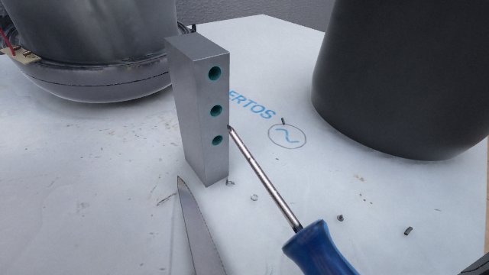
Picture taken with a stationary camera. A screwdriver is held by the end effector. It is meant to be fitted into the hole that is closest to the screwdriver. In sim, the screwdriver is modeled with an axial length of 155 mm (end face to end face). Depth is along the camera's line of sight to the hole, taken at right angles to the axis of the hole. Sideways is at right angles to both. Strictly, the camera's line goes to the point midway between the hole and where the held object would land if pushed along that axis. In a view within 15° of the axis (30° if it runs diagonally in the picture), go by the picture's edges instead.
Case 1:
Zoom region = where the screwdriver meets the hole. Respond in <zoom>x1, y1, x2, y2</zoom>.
<zoom>170, 80, 270, 180</zoom>
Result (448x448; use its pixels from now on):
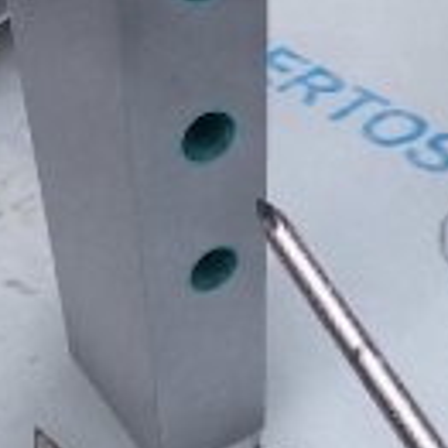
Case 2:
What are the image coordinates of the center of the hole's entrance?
(208, 137)
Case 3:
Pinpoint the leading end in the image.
(258, 200)
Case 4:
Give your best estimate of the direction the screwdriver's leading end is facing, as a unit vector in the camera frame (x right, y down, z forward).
[-0.52, -0.73, 0.45]
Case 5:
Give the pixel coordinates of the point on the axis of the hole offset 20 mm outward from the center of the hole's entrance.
(290, 212)
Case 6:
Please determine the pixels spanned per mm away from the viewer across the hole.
5.0
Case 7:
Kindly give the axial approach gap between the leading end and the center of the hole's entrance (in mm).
13.6 mm
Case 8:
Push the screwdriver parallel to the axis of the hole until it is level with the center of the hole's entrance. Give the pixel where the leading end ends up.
(205, 150)
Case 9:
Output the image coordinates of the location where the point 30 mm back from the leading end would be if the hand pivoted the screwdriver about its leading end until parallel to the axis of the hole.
(400, 334)
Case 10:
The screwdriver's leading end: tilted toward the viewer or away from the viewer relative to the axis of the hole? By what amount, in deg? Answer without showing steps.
Toward, 8 deg
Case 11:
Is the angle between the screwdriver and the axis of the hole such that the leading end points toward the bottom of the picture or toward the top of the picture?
Up
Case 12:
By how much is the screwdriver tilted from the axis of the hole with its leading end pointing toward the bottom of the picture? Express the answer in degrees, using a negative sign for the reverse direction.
-10
